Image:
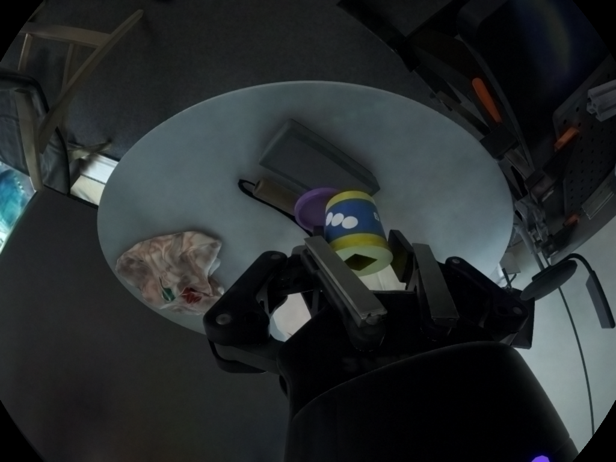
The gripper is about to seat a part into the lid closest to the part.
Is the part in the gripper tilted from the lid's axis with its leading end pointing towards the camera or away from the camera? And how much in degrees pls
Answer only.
Towards, 6 degrees

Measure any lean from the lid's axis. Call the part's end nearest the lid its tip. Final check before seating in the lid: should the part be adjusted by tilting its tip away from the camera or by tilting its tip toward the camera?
It should be adjusted by tilting its tip 6° away from the camera.

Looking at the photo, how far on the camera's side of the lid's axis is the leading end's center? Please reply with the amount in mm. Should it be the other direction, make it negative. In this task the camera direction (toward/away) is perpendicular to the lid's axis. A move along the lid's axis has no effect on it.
19.9

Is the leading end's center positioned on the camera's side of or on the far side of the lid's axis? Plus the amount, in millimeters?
Camera's side, 19.9 mm
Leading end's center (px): x=350, y=207
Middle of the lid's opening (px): x=323, y=214
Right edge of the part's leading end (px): x=374, y=204
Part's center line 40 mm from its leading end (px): x=356, y=253
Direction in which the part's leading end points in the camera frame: [0.00, -0.83, 0.56]
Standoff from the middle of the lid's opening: 15.6 mm
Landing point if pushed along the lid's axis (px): x=347, y=193
